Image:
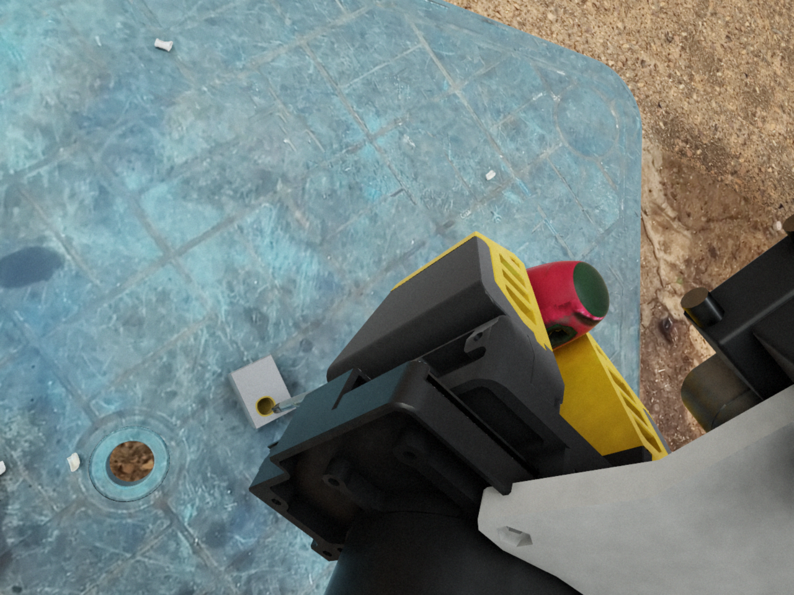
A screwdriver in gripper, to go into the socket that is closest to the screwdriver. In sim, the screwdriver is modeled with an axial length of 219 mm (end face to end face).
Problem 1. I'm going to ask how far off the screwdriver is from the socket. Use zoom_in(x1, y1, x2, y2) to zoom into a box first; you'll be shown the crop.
zoom_in(230, 370, 330, 470)
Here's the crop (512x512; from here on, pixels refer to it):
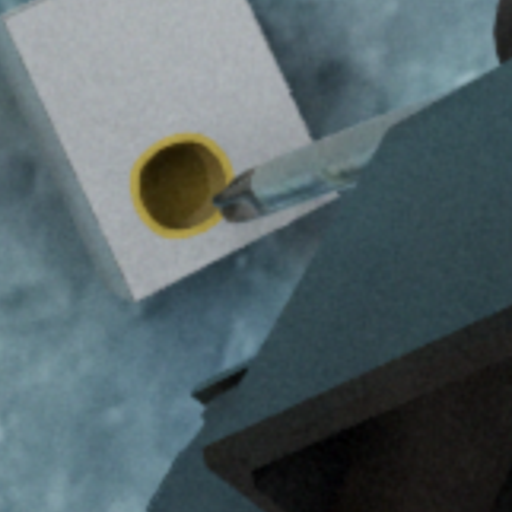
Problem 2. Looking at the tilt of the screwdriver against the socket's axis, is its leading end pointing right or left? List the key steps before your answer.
Leading end at (221,205)
30 mm back along its center line: (345,159)
If it were straight, that would be at (265,214)
The difference has a component of 81.1 px right
At about 9.4 px/mm, that's 81.1 / 9.4 = 8.6 mm
Its tail end leans asin(8.6 / 30) = 17° that way, so its leading end points left
So: Left
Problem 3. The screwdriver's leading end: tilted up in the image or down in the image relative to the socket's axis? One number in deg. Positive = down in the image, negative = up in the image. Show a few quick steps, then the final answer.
Leading end at (221,205)
30 mm back along its center line: (345,159)
If it were straight, that would be at (265,214)
The difference has a component of 54.4 px up in the image
At about 9.57 px/mm, that's 54.4 / 9.57 = 5.7 mm
Its tail end leans asin(5.7 / 30) = 11° that way, so its leading end points down in the image
So: 11
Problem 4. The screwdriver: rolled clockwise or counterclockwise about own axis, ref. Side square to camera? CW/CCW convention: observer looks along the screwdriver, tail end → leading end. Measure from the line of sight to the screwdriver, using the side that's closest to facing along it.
Counterclockwise
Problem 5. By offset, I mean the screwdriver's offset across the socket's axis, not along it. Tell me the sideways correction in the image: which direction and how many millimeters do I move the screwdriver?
Left, 2.4 mm
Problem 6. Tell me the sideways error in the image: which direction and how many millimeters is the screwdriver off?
Right, 2.4 mm
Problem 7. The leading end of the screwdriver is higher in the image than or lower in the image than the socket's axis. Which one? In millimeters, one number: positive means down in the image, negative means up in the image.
2.0
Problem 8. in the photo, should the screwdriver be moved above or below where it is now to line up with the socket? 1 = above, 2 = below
1
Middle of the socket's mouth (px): (182,185)
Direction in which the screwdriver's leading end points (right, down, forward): [-0.61, 0.32, 0.73]
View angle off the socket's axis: 8°
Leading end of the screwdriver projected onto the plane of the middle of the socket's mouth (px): (202,202)
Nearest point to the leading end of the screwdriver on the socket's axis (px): (201,188)
